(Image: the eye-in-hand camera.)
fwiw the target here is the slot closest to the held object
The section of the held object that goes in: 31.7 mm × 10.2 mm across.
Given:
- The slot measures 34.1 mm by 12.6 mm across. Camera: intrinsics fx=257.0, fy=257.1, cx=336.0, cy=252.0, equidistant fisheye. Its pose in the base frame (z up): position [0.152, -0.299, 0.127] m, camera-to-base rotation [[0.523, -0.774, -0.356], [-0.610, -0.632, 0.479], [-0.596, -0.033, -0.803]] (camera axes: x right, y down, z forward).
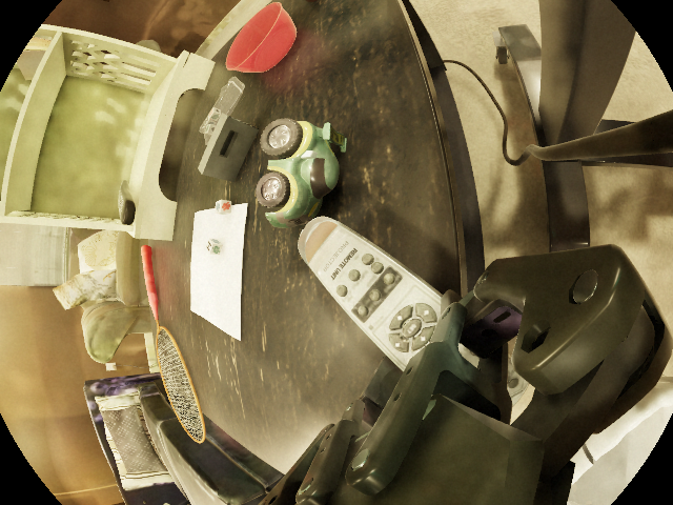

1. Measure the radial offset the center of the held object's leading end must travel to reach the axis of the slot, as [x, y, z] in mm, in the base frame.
[8.5, 0.6, -8.5]
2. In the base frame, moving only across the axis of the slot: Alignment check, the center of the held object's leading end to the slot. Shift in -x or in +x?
+x
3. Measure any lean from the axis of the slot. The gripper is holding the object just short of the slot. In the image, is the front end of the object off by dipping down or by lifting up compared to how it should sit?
up
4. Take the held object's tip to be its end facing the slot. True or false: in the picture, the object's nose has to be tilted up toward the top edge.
False
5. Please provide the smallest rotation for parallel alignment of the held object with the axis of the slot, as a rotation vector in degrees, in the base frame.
[-8, -1, 3]
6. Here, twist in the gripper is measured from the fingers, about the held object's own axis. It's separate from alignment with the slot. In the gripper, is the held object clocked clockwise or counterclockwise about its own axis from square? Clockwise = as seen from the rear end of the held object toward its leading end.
clockwise
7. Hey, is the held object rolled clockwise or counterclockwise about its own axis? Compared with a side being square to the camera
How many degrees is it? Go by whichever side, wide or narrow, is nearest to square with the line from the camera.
13.5° counterclockwise
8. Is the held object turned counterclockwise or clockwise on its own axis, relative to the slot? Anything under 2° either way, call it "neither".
clockwise
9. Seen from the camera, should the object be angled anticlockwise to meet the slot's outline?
Yes
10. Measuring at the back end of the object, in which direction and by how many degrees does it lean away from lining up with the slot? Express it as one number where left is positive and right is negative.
-4.5°
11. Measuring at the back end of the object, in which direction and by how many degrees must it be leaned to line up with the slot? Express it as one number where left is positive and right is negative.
+4.5°
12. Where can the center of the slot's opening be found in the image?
(228, 144)
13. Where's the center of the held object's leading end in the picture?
(307, 229)
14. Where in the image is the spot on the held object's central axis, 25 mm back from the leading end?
(333, 251)
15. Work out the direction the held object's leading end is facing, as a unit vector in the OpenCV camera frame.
[-0.70, -0.61, 0.37]
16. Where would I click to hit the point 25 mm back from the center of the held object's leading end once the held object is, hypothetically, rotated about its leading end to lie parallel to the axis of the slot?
(330, 250)
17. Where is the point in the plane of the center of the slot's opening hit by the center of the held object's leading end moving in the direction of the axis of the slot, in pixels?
(219, 148)
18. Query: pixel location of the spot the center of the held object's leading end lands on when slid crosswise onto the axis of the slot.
(321, 220)
